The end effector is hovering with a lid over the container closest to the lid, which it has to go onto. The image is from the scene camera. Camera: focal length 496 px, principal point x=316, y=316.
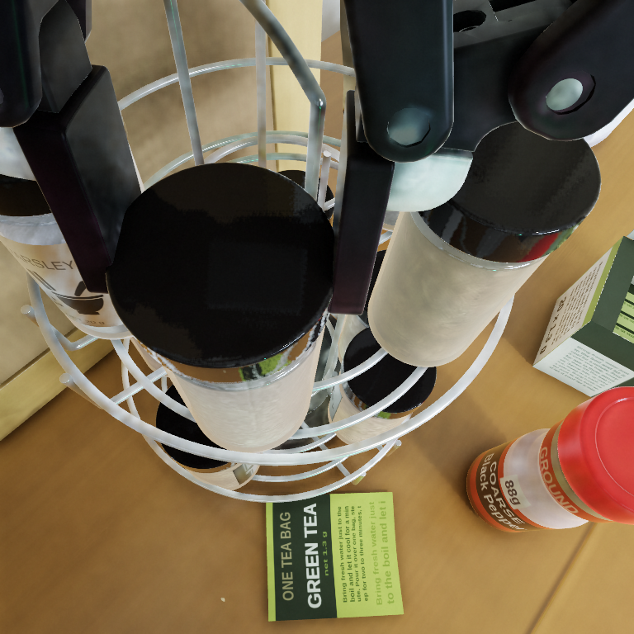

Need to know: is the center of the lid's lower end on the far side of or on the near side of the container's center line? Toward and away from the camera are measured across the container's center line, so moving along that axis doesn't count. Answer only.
Near side
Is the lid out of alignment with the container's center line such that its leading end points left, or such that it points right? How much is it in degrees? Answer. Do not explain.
2° right
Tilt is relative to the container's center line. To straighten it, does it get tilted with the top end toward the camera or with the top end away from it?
Top away
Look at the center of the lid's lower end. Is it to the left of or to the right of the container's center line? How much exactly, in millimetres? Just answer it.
0.5 mm left
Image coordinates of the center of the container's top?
x=236, y=301
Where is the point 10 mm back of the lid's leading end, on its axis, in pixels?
x=225, y=260
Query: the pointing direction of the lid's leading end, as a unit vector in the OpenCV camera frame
[-0.05, 0.37, 0.93]
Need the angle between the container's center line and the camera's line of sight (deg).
28
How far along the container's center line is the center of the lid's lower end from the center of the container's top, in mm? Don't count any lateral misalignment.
10.1 mm
